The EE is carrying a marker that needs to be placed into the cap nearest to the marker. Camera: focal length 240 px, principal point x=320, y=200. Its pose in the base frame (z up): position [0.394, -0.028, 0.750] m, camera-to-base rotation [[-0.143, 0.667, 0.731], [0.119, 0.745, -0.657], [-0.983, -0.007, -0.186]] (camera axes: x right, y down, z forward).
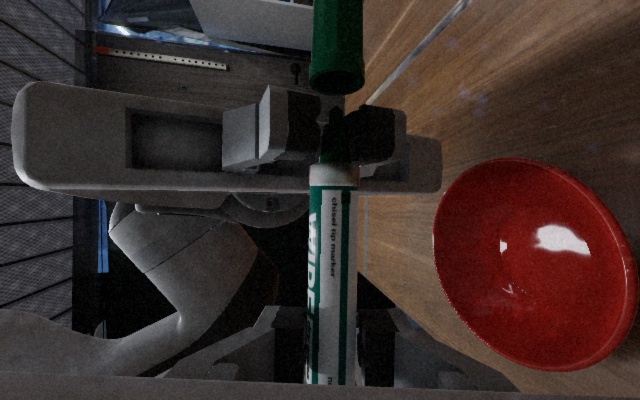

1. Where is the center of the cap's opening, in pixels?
x=336, y=83

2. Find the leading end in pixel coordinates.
x=336, y=105

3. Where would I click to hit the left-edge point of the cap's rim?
x=313, y=83

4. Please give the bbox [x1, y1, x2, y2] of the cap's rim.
[313, 70, 360, 94]

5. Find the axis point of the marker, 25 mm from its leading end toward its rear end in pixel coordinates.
x=334, y=180

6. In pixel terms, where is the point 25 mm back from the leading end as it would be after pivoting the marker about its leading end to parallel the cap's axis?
x=335, y=180

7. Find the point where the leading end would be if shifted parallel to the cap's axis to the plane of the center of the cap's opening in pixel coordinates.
x=336, y=88

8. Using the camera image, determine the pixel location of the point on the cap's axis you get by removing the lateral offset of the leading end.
x=336, y=101

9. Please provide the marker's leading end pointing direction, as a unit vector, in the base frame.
[-0.68, -0.73, -0.01]

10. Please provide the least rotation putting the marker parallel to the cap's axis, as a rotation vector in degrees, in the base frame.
[0, 0, 2]

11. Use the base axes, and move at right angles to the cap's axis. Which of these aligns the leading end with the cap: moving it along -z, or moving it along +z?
+z

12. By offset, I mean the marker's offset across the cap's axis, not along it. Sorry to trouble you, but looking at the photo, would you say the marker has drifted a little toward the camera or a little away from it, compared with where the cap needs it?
away

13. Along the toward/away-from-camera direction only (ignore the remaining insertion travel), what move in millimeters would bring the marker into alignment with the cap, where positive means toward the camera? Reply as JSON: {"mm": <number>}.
{"mm": 3.3}

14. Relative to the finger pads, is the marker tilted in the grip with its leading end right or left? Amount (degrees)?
0°

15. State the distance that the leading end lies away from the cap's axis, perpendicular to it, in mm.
3.3
